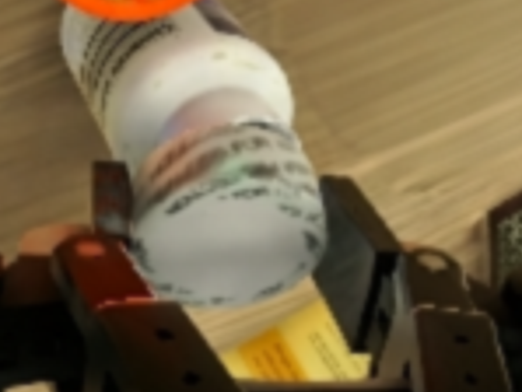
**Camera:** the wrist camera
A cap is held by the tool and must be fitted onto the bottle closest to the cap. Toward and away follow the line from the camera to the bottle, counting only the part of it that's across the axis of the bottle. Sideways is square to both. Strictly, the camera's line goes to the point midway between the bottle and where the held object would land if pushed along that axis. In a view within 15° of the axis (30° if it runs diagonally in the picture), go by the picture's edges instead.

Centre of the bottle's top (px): (239, 177)
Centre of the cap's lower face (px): (222, 190)
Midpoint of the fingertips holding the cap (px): (216, 206)
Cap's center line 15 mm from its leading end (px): (229, 244)
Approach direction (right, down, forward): [-0.27, -0.54, 0.80]
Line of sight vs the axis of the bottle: 43.2°
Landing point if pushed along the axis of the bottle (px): (210, 171)
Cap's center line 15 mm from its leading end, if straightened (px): (250, 234)
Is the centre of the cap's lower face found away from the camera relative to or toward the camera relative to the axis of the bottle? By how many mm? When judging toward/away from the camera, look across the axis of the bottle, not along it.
Toward, 6.2 mm
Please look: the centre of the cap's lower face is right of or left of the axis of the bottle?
Left
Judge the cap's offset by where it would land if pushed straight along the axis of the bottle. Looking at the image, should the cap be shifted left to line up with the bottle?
No
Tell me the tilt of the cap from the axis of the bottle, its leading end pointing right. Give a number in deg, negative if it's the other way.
17.2
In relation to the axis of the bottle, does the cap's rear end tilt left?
Yes
